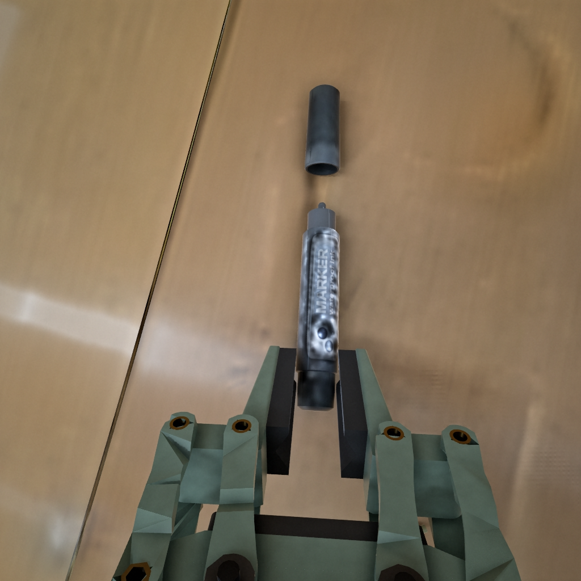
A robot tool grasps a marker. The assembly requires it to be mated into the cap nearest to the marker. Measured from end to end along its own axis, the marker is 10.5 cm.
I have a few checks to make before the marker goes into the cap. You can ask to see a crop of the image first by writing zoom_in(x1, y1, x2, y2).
zoom_in(240, 160, 410, 330)
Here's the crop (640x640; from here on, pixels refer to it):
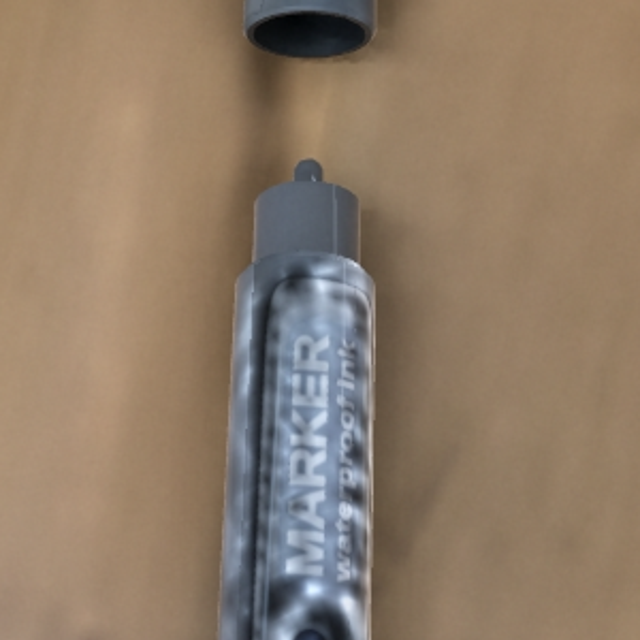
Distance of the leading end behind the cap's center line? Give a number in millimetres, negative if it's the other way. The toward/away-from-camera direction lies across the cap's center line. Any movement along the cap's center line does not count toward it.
-3.0
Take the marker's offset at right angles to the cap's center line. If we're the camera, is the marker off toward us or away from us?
toward us
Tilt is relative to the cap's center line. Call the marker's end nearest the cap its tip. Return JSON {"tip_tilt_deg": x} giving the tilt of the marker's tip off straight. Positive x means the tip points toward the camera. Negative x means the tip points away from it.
{"tip_tilt_deg": -13.7}
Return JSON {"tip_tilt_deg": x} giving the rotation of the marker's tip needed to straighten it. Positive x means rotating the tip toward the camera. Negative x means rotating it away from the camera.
{"tip_tilt_deg": 13.7}
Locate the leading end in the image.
(308, 160)
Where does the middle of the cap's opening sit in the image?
(309, 35)
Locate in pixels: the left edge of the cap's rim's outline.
(252, 34)
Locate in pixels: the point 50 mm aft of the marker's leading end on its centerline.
(297, 499)
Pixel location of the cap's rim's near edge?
(309, 13)
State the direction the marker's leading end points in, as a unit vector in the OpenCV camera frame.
[0.05, -0.95, 0.31]
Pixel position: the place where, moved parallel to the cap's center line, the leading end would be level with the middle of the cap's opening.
(312, 27)
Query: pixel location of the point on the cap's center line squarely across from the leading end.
(305, 166)
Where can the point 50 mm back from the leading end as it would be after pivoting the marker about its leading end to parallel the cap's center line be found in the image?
(298, 516)
